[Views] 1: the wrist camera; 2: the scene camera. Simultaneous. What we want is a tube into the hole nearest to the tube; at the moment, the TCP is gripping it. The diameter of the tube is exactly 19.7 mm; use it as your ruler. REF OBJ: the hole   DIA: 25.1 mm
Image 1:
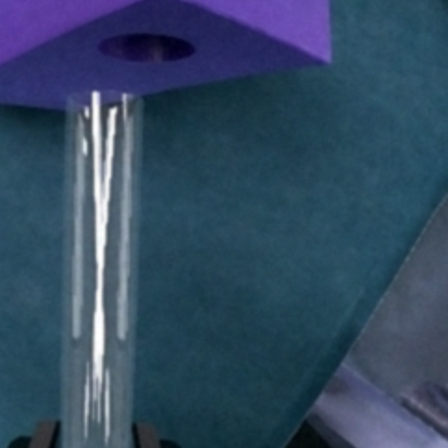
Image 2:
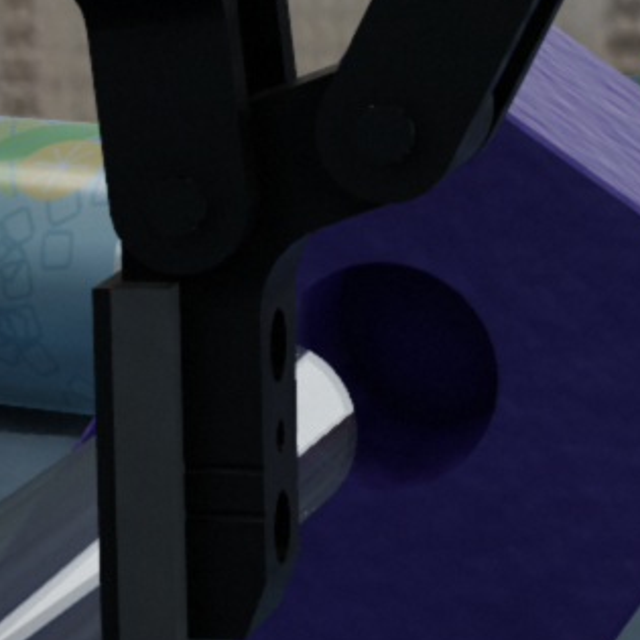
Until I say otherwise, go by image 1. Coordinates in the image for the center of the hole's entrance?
x=146, y=48
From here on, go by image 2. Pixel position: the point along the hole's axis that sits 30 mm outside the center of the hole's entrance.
x=328, y=432
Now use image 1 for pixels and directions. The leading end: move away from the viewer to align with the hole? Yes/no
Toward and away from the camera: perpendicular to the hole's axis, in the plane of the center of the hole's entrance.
No
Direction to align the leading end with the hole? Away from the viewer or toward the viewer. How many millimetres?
Toward, 3 mm
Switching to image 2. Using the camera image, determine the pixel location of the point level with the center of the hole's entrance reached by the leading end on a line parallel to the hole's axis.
x=292, y=404
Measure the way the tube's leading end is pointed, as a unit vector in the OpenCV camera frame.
[0.20, -0.13, 0.97]
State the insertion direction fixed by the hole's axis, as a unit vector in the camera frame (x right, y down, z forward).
[0.19, -0.16, 0.97]
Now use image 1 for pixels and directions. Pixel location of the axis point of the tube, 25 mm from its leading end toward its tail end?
x=102, y=192
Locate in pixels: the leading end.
x=105, y=98
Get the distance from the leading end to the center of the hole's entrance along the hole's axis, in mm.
13 mm
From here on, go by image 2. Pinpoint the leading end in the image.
x=266, y=428
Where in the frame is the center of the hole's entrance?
x=383, y=376
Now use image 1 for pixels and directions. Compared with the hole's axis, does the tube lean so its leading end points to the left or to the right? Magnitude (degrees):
Right, 0.2 degrees
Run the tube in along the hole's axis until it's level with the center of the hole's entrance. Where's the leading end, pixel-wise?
x=106, y=50
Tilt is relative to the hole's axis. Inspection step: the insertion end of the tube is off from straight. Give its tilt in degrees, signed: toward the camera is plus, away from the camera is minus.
-1.6°
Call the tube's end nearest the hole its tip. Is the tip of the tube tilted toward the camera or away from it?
away
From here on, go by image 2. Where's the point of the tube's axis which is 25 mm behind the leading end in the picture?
x=213, y=470
